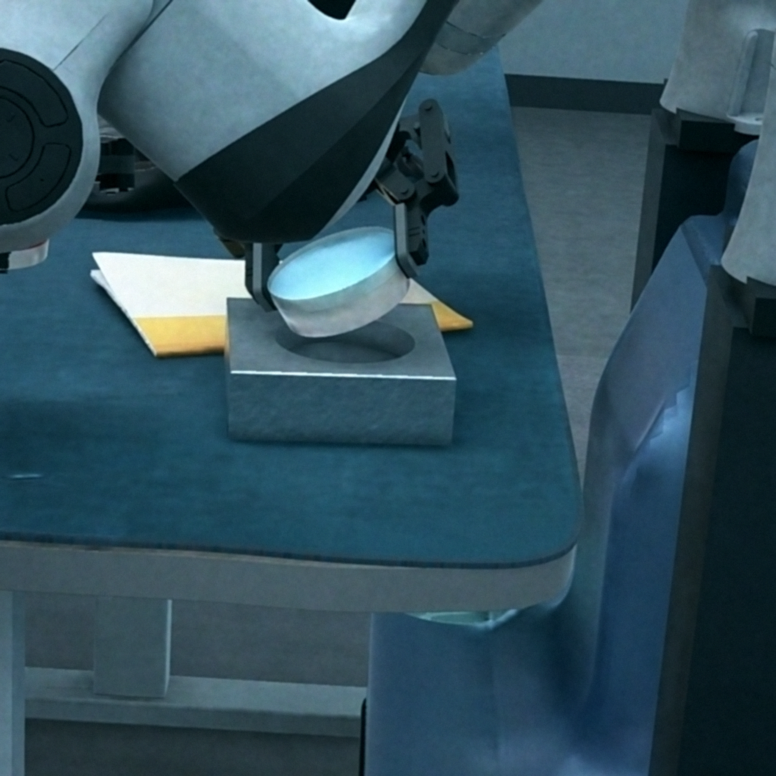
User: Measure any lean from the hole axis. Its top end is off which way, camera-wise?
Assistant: Toward the camera.
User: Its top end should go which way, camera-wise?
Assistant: Away from the camera.
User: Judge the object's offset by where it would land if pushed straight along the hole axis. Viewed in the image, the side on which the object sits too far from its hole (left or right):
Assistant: Right
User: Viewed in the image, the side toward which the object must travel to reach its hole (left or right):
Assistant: Left
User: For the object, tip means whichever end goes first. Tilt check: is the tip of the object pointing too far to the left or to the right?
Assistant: right
